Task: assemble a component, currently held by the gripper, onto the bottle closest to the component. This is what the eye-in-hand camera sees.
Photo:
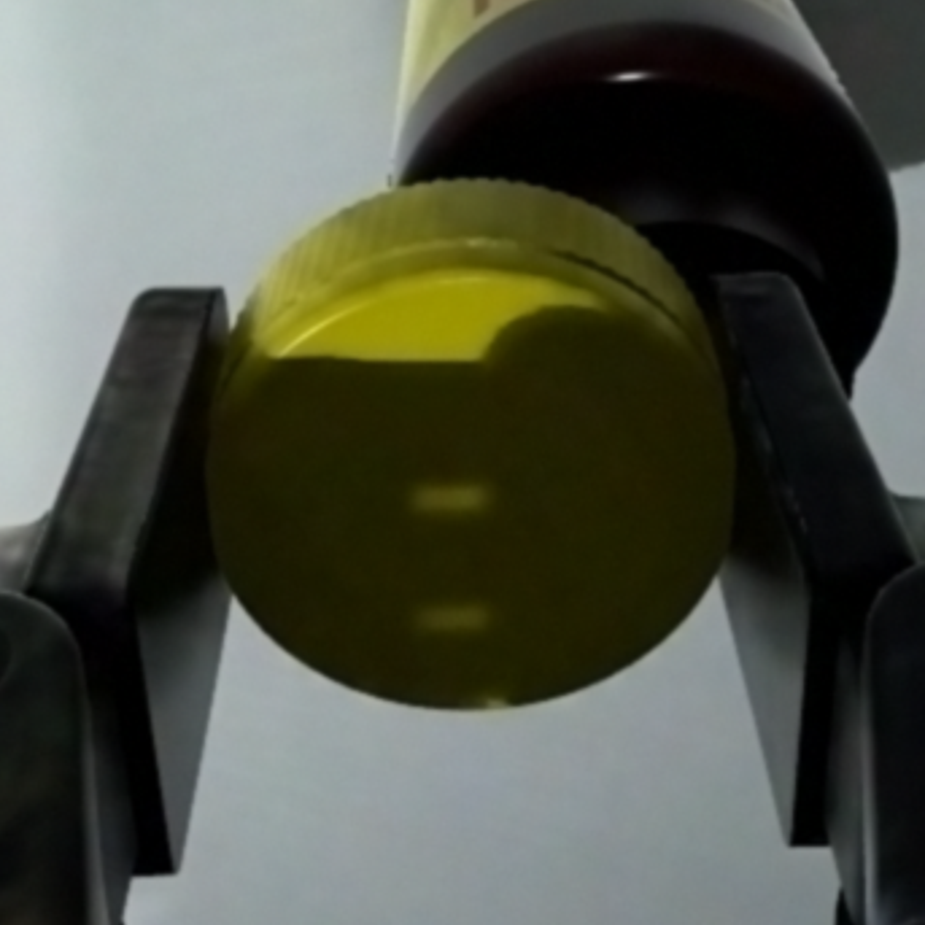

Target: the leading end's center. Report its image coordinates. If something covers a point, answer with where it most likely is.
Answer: (470, 400)
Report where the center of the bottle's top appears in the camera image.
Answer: (667, 387)
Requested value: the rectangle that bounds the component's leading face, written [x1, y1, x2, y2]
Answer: [223, 177, 716, 595]
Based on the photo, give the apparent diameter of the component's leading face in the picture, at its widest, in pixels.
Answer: 494 px
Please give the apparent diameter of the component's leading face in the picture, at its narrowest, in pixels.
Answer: 418 px
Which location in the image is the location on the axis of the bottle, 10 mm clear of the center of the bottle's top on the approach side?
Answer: (682, 458)
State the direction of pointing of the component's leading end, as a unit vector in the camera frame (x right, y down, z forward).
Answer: [-0.04, -0.40, 0.92]
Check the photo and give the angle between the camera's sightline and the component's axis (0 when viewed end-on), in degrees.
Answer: 33°
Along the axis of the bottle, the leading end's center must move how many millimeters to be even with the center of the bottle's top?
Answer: 5 mm
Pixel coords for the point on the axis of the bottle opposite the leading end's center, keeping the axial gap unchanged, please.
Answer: (675, 424)
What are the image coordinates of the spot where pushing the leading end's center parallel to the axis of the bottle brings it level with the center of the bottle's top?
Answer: (470, 363)
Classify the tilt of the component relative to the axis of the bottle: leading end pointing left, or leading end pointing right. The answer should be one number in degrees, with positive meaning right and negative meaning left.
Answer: -1
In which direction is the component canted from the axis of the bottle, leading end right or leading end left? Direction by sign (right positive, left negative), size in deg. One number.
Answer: -1
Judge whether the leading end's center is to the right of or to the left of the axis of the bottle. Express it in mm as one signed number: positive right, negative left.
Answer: -16
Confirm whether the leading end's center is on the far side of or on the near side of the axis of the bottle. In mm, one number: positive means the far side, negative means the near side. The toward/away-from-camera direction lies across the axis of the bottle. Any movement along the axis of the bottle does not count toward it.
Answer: -4
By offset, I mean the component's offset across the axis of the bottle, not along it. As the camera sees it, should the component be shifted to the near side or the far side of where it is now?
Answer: the far side
